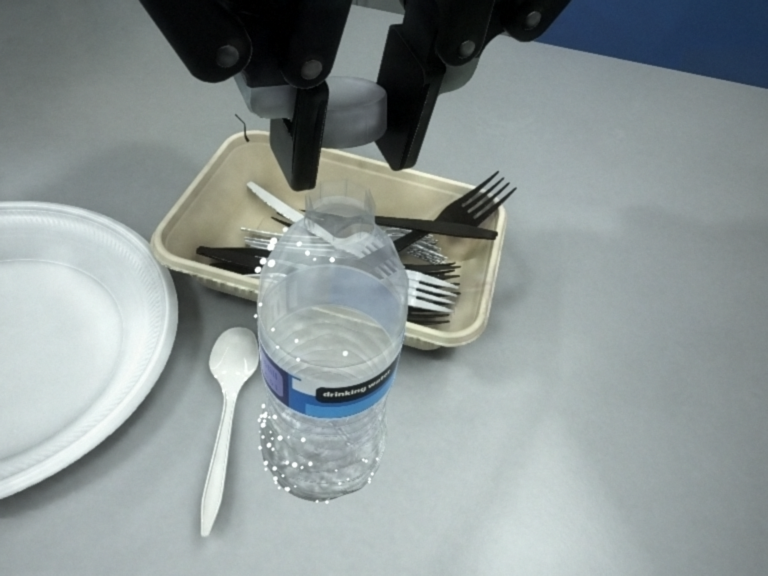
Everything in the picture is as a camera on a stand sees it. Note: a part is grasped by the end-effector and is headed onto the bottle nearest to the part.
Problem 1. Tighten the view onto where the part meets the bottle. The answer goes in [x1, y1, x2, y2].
[210, 50, 440, 280]
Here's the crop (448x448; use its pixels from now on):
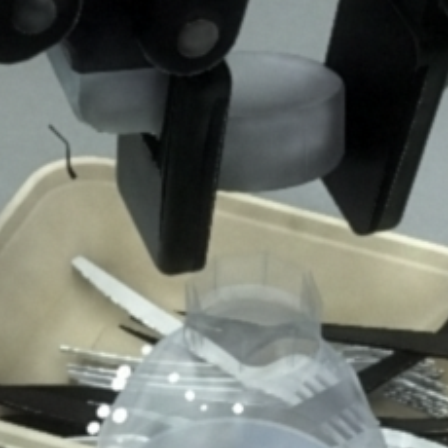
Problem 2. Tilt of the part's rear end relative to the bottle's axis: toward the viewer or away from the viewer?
Away
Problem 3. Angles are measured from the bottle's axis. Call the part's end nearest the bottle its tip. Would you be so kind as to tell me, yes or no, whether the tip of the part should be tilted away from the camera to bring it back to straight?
Yes
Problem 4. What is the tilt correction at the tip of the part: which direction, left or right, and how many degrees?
Left, 6°
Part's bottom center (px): (249, 156)
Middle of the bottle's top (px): (256, 292)
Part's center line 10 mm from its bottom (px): (246, 92)
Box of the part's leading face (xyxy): [153, 122, 343, 195]
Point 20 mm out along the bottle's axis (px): (262, 198)
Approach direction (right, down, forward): [-0.11, 0.65, 0.76]
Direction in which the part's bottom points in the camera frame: [0.00, 0.80, 0.60]
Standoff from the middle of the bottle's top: 28 mm
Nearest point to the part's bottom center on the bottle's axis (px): (266, 156)
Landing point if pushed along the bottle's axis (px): (241, 292)
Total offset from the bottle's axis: 3 mm
